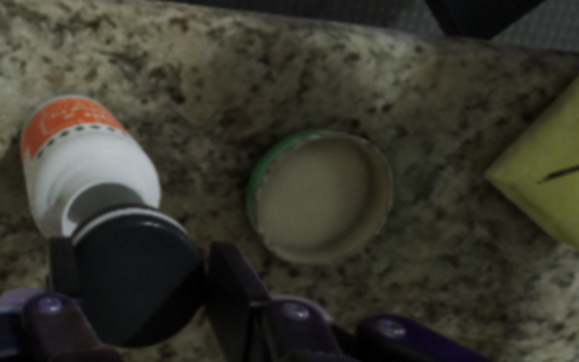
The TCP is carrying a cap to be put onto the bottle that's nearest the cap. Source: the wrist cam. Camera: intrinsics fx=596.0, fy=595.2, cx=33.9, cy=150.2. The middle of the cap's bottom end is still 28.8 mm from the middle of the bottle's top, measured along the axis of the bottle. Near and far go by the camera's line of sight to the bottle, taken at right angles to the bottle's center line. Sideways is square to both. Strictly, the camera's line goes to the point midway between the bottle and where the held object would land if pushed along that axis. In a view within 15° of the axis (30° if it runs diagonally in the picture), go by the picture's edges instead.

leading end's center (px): [127, 265]
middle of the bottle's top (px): [107, 222]
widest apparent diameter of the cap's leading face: 134 px
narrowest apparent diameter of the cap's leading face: 122 px
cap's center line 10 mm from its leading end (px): [133, 280]
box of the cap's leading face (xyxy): [60, 202, 193, 326]
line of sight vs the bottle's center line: 26°
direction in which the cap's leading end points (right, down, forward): [-0.03, -0.23, 0.97]
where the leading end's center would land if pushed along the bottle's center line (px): [108, 227]
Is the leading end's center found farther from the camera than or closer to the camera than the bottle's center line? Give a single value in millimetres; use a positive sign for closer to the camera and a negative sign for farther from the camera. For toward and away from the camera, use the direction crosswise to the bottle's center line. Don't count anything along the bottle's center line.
-2
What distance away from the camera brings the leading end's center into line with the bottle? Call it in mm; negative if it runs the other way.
-2
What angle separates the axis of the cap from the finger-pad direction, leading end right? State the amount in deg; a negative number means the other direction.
-1
